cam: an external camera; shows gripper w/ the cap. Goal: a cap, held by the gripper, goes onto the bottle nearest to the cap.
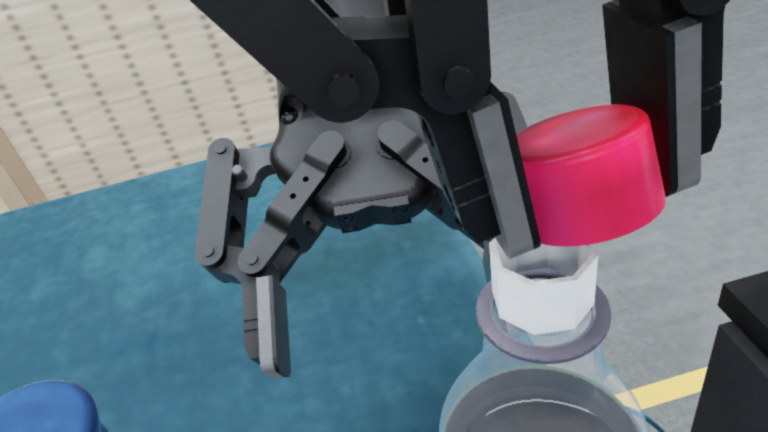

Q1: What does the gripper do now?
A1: Swing the cap's top 15° right and 13° towards the camera, pivoting on its lower end. Move the cap 10.1 mm left. Then push it straight on.
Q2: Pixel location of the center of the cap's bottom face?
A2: (590, 211)
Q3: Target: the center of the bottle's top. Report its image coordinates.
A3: (542, 248)
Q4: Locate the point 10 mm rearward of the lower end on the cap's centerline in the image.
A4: (580, 169)
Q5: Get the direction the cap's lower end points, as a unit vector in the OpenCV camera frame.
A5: [0.33, 0.88, 0.34]
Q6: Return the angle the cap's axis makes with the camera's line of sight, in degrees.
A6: 65
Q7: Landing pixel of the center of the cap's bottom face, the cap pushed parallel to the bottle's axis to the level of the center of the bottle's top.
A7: (588, 250)
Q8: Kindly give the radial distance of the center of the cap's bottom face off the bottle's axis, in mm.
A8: 10.1
